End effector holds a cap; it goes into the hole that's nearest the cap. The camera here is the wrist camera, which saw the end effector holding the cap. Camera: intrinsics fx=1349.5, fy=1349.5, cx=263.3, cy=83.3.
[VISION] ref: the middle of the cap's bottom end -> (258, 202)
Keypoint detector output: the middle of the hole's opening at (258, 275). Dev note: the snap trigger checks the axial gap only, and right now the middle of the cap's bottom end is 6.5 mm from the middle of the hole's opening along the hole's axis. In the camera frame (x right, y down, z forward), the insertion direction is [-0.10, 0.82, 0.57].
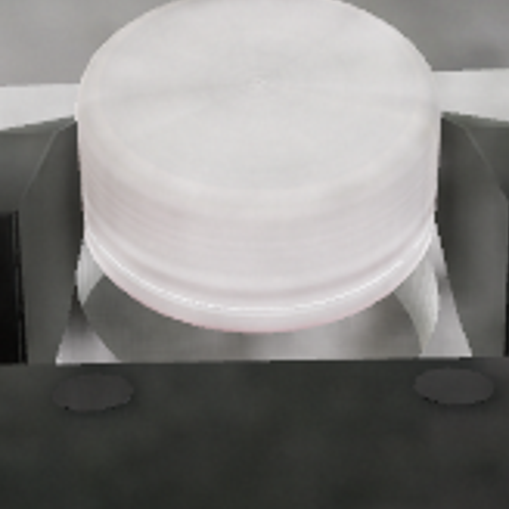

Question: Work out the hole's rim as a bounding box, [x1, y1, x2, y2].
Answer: [78, 163, 437, 414]

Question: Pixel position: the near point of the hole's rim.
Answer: (241, 412)

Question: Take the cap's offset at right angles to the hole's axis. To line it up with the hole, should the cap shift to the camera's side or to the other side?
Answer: the camera's side

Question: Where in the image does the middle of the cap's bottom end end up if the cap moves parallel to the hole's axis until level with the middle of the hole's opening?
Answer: (253, 242)

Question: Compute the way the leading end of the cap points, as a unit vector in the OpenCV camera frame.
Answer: [0.00, 0.78, 0.62]

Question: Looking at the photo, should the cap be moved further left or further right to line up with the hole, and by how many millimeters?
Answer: Further right, 1.2 mm

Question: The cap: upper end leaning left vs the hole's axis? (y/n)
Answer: Yes

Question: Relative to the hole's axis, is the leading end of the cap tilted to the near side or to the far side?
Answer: Far side

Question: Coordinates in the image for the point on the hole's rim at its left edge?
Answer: (79, 252)

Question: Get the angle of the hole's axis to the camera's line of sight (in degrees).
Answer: 47.5°

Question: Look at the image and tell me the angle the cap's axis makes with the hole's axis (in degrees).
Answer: 6.5°
